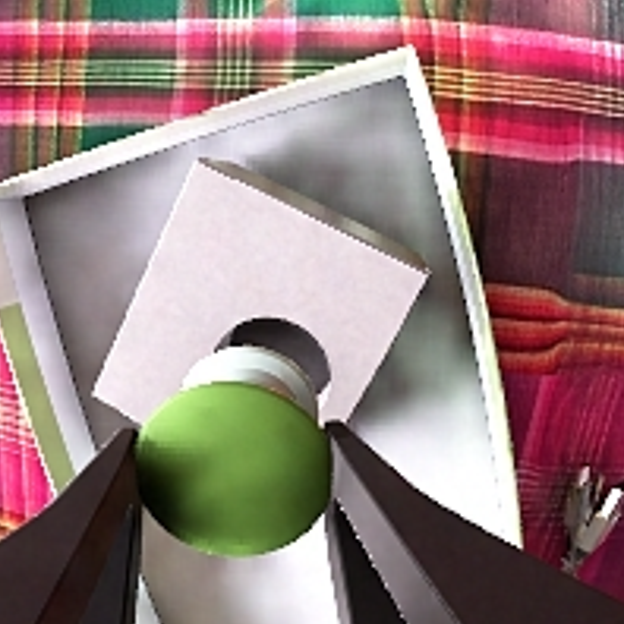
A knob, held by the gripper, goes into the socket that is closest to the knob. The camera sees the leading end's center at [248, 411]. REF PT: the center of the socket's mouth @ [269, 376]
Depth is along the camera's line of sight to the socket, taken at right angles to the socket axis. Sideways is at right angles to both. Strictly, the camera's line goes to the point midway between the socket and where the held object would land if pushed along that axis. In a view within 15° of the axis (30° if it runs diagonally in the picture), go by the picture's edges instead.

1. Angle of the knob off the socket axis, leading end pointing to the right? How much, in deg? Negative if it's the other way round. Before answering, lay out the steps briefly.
Leading end at [248, 411]
30 mm back along its center line: [231, 476]
If it were straight, that would be at [209, 472]
The difference has a component of 21.3 px to the right
At about 5.73 px/mm, that's 21.3 / 5.73 = 3.7 mm
Its rear end leans asin(3.7 / 30) = 7° that way, so its leading end points to the left
Answer: -7
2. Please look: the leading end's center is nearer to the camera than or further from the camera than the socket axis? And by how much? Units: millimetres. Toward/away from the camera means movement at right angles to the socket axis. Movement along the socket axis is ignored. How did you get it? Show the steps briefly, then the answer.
Leading end at [248, 411], socket at [269, 376]
Gap along the axis ≈ 31.5 mm
Pushed straight in, it lands at [273, 369]
Its miss has a component of 8.1 px nearer to the camera
Scale that way ≈ 3.46 px/mm
Offset = 8.1 / 3.46 = 2.3 mm
Answer: 2.3 mm nearer
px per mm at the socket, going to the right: 3.7
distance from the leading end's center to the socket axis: 2.4 mm
